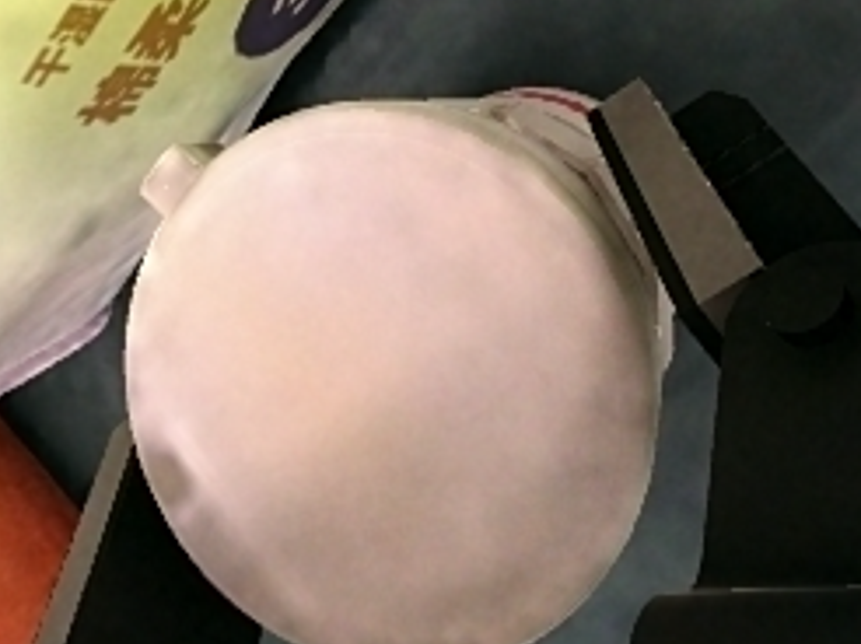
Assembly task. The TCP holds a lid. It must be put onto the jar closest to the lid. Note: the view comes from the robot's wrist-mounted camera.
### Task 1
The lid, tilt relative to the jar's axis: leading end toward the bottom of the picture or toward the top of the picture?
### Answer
Down
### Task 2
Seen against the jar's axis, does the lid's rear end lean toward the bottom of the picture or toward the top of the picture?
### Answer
Up
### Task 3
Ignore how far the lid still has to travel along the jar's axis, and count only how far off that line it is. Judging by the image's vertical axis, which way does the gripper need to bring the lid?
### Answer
Down
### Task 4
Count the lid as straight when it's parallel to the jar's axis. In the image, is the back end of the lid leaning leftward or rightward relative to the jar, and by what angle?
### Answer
Rightward, 6°
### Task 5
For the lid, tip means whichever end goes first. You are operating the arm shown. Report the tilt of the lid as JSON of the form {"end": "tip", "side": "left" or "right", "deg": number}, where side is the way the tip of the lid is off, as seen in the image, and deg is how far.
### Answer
{"end": "tip", "side": "left", "deg": 6}
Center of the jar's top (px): (453, 307)
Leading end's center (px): (405, 346)
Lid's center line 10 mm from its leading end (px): (376, 372)
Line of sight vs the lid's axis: 22°
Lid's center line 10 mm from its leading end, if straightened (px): (365, 382)
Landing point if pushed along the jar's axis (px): (462, 295)
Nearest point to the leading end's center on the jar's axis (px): (395, 360)
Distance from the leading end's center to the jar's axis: 2 mm
